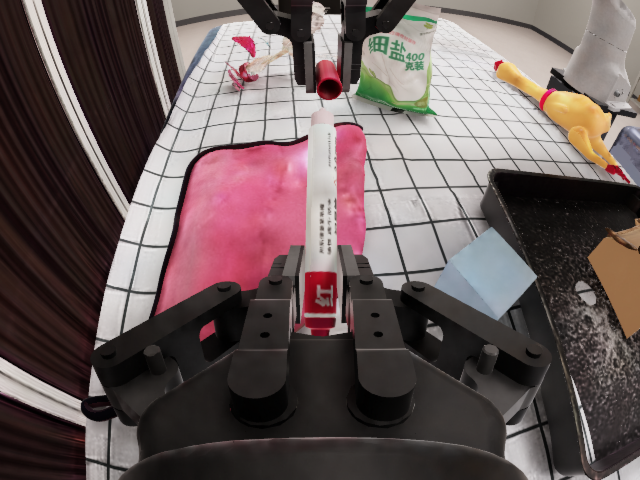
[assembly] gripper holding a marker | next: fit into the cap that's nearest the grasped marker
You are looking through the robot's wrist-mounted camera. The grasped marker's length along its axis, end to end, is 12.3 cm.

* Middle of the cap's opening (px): (329, 89)
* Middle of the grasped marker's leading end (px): (322, 108)
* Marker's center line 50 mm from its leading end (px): (321, 189)
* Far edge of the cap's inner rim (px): (331, 98)
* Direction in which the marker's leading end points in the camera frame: [0.01, -0.98, 0.22]
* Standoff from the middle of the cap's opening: 25.1 mm
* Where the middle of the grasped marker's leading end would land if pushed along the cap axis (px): (319, 89)
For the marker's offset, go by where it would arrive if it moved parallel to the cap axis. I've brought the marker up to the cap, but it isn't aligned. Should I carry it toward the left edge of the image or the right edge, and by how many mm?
The right edge, 6.0 mm
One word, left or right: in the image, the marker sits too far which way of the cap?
left
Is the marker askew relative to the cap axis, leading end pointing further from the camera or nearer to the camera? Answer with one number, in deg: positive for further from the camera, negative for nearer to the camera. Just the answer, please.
-24.3
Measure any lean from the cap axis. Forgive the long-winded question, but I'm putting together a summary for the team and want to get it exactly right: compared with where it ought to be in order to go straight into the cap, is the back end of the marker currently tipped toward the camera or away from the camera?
Away
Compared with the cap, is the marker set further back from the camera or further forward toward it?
Further forward
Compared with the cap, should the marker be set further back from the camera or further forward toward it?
Further back
